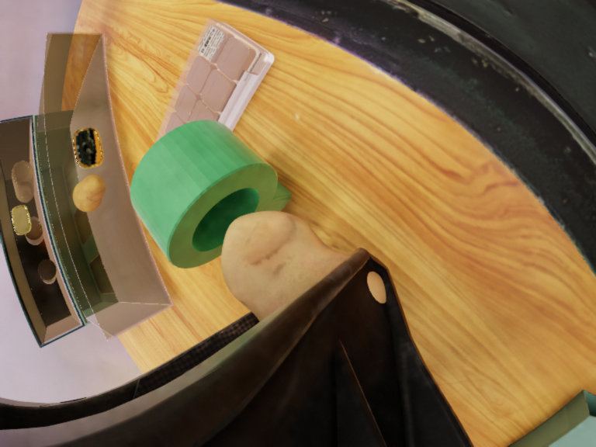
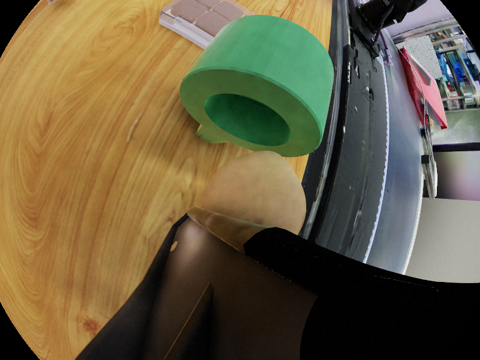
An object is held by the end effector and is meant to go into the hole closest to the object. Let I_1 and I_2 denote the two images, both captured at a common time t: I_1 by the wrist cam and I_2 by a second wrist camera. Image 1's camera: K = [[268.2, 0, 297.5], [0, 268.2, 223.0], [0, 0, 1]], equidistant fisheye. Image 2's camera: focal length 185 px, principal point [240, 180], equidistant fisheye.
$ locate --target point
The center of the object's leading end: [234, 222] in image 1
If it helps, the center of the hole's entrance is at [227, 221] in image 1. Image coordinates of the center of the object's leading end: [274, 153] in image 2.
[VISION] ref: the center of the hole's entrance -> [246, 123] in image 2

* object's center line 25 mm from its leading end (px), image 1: [287, 277]
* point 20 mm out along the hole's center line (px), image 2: [224, 174]
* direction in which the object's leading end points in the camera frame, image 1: [-0.71, -0.67, 0.22]
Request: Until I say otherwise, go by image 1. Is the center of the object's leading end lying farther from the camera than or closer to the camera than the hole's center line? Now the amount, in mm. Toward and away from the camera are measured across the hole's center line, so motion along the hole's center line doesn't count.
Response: closer, 12.8 mm
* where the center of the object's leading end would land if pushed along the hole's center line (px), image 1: [219, 207]
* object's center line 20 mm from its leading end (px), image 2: [252, 211]
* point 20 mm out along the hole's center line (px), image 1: [261, 258]
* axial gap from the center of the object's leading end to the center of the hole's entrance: 7.8 mm
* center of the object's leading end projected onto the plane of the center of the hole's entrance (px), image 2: [281, 133]
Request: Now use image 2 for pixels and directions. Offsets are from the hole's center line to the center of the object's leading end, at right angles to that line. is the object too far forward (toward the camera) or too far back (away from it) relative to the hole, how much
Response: too far forward, 2.9 mm
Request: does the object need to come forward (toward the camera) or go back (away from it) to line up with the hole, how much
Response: back, 2.9 mm
